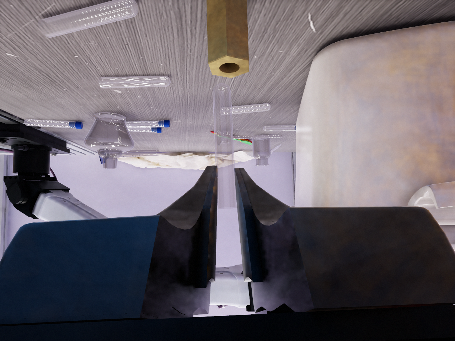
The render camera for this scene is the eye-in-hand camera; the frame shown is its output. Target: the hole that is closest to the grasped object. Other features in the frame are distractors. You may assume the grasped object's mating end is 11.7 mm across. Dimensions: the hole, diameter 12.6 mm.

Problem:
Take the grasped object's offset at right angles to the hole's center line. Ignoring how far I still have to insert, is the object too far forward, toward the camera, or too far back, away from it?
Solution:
It's too far back.
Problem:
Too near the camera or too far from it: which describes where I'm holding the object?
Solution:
Too far from it.
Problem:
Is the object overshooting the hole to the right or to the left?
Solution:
left
